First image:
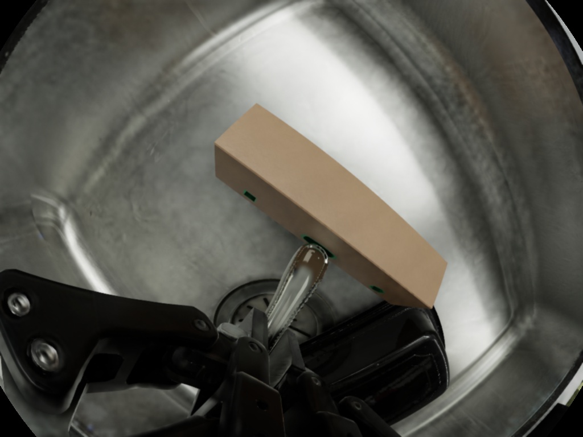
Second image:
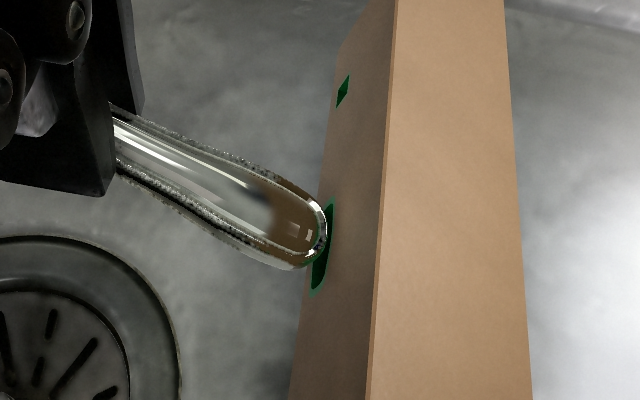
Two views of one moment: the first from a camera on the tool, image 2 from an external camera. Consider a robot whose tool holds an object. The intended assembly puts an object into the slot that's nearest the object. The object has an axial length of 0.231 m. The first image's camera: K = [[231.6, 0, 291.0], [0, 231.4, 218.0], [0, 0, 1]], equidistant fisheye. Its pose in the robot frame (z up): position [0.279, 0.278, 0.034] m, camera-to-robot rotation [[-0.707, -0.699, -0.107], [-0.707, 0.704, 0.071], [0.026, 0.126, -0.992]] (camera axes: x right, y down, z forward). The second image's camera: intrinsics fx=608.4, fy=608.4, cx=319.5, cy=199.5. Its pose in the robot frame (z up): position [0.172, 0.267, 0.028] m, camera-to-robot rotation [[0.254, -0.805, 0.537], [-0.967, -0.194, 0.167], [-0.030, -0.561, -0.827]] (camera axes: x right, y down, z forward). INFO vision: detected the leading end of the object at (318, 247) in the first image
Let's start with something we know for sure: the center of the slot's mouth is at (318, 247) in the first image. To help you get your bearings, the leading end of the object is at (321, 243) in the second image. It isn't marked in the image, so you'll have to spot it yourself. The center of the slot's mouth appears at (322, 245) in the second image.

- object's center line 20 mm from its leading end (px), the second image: (249, 207)
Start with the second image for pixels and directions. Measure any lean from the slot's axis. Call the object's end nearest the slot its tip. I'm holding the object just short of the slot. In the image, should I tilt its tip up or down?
Up
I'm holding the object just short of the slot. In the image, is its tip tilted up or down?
Down
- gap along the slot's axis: 0.6 mm
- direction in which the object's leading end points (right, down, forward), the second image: [0.80, 0.44, 0.42]
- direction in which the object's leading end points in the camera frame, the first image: [0.48, -0.68, 0.55]
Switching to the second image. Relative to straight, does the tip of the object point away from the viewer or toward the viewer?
away
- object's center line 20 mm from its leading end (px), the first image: (303, 275)
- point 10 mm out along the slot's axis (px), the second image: (283, 232)
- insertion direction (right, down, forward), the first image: [0.53, -0.78, 0.34]
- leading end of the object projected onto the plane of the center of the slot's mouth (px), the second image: (323, 244)
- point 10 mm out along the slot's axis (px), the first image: (310, 261)
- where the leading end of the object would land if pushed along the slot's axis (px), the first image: (319, 247)
